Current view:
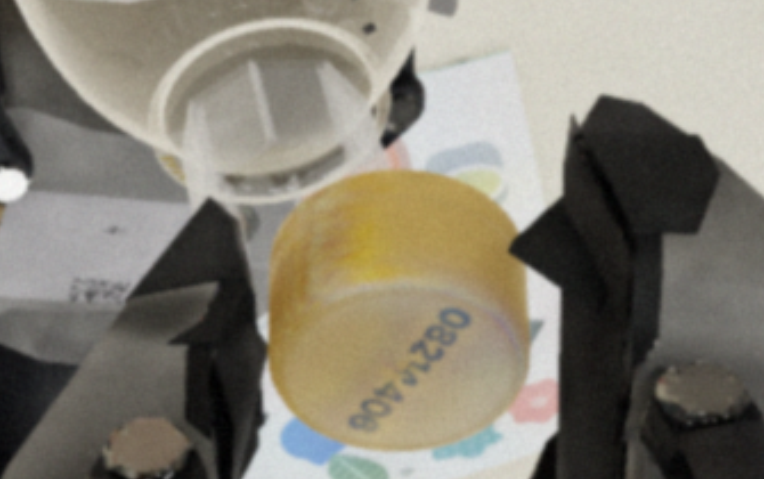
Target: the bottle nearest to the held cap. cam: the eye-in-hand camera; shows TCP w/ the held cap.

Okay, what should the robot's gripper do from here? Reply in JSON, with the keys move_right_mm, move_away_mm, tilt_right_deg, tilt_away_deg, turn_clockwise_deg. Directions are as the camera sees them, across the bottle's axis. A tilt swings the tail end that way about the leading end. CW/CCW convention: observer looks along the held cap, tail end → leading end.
{"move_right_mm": -9.8, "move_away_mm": -0.2, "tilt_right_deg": 12, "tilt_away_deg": 7, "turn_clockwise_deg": 0}
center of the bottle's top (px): (293, 206)
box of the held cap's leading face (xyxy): [270, 167, 524, 349]
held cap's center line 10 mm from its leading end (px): (398, 325)
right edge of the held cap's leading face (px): (523, 243)
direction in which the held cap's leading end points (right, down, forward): [-0.01, -0.69, 0.72]
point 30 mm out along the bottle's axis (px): (347, 404)
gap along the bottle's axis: 12.6 mm
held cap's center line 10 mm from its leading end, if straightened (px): (418, 328)
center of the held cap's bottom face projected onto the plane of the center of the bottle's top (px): (373, 184)
